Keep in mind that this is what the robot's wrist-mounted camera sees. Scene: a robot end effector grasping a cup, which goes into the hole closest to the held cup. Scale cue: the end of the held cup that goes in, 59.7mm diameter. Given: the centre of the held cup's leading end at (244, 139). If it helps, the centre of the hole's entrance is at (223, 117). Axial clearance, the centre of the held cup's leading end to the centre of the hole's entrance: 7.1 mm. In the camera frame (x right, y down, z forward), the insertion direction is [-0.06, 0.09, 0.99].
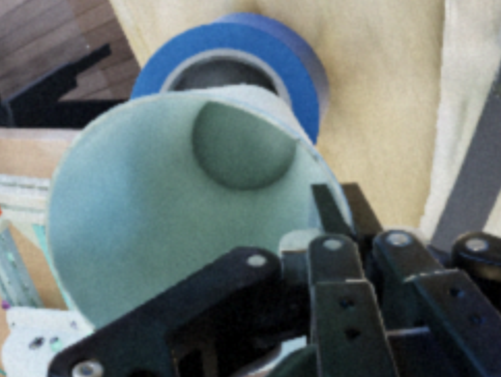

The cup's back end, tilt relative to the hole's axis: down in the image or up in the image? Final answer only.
Down
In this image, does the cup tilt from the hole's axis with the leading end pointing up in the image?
Yes
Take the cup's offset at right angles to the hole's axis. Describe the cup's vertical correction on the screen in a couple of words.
Move it up
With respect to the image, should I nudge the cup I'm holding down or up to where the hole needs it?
up
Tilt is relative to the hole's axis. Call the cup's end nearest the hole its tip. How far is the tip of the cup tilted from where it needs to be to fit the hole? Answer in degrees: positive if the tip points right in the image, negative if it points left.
+7°
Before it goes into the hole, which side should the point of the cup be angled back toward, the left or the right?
It should be angled back toward the left.
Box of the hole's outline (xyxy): [161, 55, 286, 180]
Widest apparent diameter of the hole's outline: 125 px
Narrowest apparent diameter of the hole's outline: 124 px
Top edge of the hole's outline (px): (223, 55)
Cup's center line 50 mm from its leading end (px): (230, 168)
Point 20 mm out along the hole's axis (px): (221, 116)
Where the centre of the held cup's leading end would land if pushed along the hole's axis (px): (244, 139)
